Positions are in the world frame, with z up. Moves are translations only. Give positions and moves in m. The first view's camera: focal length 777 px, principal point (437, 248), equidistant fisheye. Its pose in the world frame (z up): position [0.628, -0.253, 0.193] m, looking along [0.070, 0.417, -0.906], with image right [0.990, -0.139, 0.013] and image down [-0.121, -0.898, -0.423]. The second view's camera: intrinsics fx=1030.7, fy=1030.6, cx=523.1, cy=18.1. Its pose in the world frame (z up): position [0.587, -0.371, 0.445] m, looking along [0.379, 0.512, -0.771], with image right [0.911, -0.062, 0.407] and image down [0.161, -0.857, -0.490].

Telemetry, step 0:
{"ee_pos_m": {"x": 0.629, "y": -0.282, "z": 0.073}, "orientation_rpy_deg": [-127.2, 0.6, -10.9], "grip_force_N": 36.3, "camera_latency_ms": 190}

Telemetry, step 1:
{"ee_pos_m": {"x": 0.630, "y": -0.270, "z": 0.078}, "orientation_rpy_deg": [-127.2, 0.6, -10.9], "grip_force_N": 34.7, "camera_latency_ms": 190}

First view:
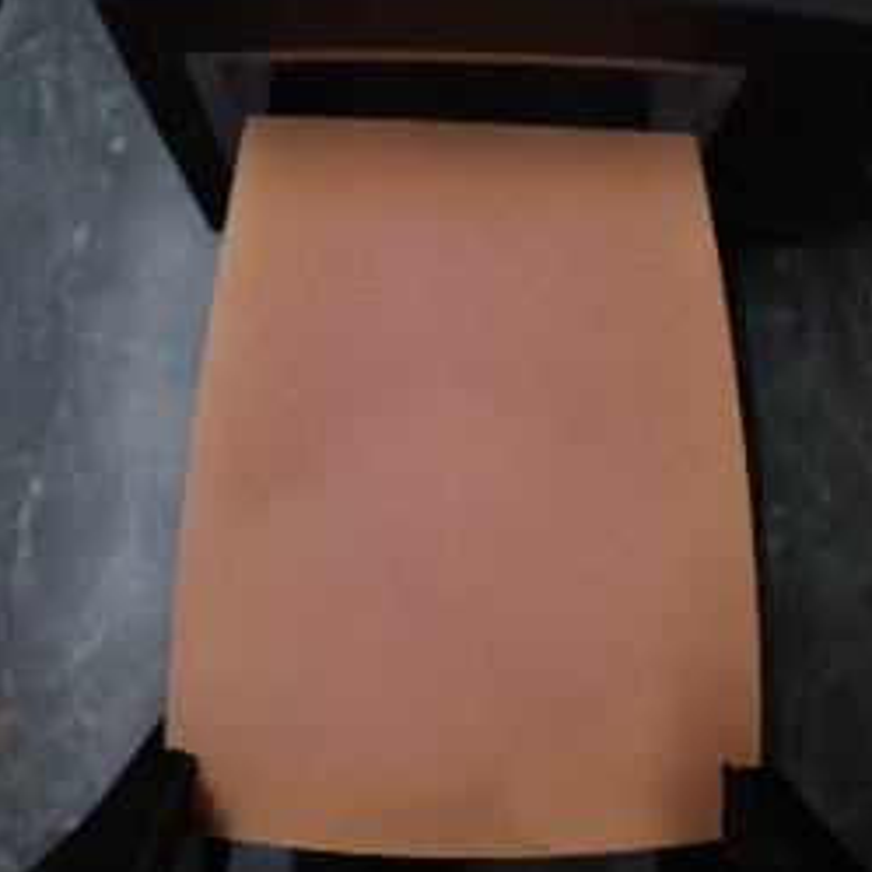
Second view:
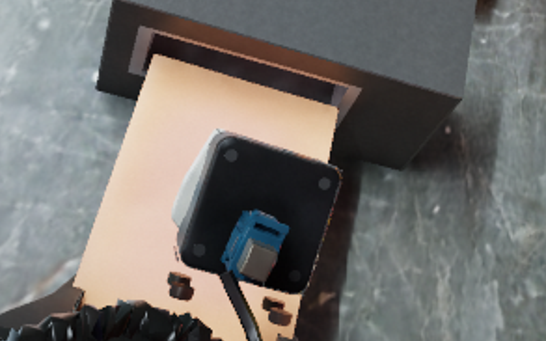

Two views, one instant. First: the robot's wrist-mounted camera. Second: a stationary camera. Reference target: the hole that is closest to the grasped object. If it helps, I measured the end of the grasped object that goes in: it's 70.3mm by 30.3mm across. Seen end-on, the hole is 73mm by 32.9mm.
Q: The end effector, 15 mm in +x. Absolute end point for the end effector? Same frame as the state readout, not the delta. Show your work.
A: Now at {"x": 0.630, "y": -0.270, "z": 0.078}
Move by {"x": 0.015, "y": 0.000, "z": 0.000}
x: 0.630 + 0.015 = 0.645
y: -0.270 + 0.000 = -0.270
z: 0.078 + 0.000 = 0.078
Answer: {"x": 0.645, "y": -0.270, "z": 0.078}
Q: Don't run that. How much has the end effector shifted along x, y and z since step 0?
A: {"x": 0.001, "y": 0.012, "z": 0.005}
